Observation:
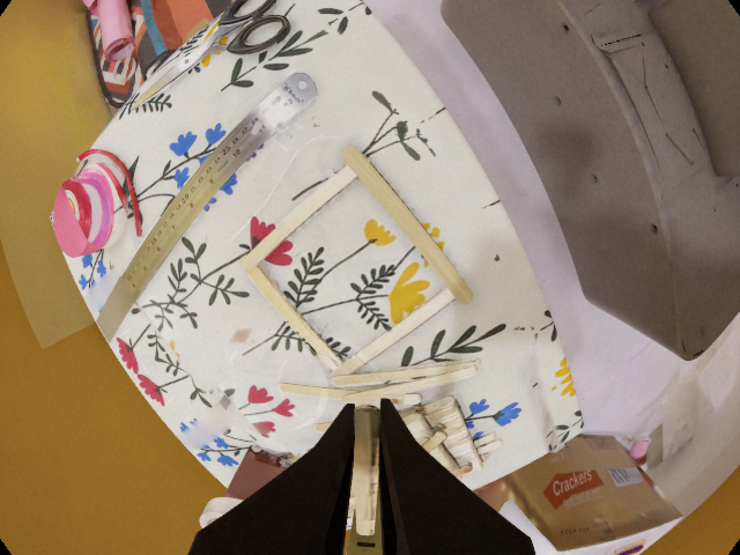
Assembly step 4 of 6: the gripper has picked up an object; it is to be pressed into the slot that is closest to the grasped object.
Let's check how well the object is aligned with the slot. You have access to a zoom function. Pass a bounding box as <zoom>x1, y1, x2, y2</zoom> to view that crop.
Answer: <zoom>320, 435, 440, 555</zoom>
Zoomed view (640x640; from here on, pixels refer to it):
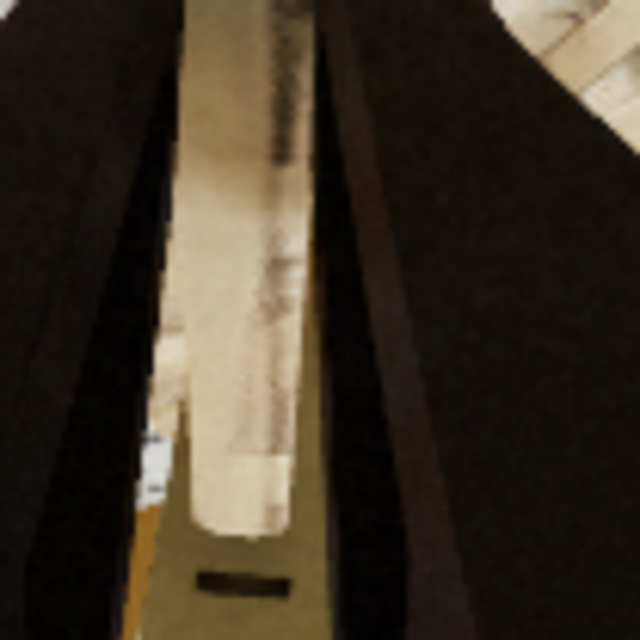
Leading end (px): (240,530)
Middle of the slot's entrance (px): (242,585)
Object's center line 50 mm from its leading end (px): (243,353)
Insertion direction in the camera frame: [0.00, 0.97, 0.23]
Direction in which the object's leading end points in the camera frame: [-0.02, 0.93, 0.37]
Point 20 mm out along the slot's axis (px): (240,513)
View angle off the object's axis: 21°
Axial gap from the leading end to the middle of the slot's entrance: 20.8 mm
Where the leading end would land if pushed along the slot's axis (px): (243,603)
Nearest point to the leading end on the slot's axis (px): (240,510)

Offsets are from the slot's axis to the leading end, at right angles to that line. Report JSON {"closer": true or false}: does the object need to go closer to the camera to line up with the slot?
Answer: {"closer": false}

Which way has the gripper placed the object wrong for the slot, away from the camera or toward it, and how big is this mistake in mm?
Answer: Toward the camera, 2.9 mm.

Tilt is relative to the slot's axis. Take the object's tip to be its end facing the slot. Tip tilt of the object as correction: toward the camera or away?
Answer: As correction, the tip should be tilted 9° toward the camera.

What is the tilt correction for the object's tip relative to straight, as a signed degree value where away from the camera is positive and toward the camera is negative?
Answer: -9°
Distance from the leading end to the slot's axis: 2.9 mm
